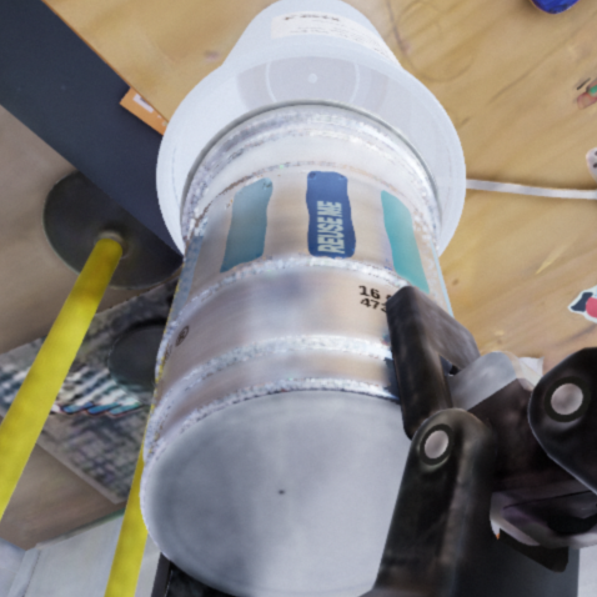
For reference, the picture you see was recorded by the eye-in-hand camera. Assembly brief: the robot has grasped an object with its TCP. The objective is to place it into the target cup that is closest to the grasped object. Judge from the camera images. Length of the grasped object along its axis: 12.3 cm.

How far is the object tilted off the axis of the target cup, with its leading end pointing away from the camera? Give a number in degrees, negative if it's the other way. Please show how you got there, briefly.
If it were straight, the object would be seen about 33° from end-on
It's seen about 26° from end-on
Its back end leans 33 - 26 = 7° nearer to the camera, so its leading end points further from the camera
=> +7
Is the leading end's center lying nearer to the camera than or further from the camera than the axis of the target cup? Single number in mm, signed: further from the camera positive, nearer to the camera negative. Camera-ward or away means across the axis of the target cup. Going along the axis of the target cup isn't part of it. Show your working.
Leading end at [313, 228], target cup at [314, 201]
Gap along the axis ≈ 11.8 mm
Pushed straight in, it lands at [312, 211]
Its miss has a component of 10.0 px further from the camera
Scale that way ≈ 2.26 px/mm
Offset = 10.0 / 2.26 = 4.4 mm
=> +4.4
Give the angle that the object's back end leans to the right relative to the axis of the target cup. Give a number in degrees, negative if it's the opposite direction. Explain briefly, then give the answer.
Leading end at [313, 228]
50 mm back along its center line: [312, 303]
If it were straight, that would be at [314, 318]
The difference has a component of 1.2 px to the left
At about 3.34 px/mm, that's 1.2 / 3.34 = 0.4 mm
Its back end leans asin(0.4 / 50) = 0° that way
=> 0
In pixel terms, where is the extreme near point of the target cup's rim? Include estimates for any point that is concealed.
[312, 51]
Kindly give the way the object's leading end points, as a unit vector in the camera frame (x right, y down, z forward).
[-0.06, -0.53, 0.85]
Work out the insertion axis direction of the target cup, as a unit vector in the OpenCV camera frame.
[-0.06, -0.62, 0.78]
